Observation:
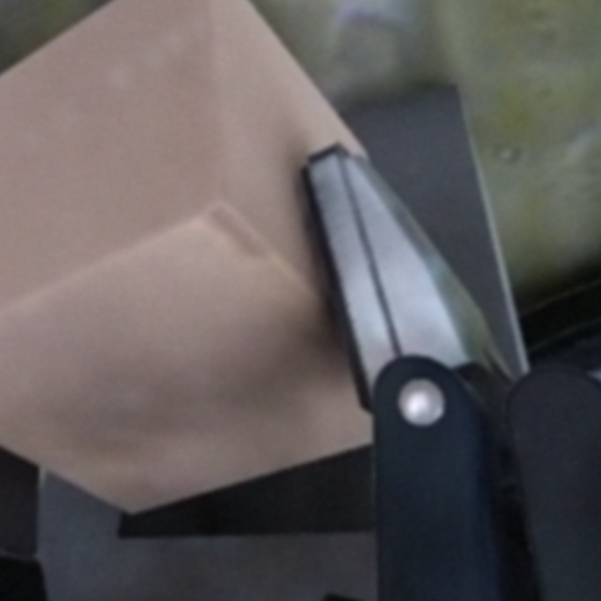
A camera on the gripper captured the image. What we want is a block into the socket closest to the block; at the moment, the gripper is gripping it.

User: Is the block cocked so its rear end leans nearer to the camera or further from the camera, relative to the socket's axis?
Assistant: nearer
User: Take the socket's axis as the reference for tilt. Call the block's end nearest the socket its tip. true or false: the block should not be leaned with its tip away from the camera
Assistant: true
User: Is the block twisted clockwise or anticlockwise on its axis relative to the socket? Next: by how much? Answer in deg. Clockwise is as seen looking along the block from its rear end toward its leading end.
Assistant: anticlockwise, 6.4°
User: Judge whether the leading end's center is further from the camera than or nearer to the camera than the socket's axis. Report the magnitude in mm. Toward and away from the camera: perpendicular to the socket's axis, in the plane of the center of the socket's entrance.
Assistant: further, 3.2 mm
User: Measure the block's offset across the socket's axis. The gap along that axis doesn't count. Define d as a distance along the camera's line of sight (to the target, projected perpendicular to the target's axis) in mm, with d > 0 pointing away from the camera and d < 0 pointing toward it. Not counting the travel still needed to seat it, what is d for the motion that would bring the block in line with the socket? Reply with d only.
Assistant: -3.2
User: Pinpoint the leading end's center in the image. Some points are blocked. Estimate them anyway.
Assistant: (256, 323)
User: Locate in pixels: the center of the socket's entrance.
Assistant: (283, 382)
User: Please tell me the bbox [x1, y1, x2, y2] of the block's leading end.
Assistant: [130, 151, 446, 517]
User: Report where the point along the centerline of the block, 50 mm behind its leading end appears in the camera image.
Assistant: (91, 180)
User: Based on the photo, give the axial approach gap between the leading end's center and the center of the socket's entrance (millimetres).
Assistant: 14.9 mm
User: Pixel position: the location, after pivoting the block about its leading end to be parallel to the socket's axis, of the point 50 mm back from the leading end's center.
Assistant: (149, 126)
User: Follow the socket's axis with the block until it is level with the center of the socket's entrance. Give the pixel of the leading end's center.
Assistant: (281, 369)
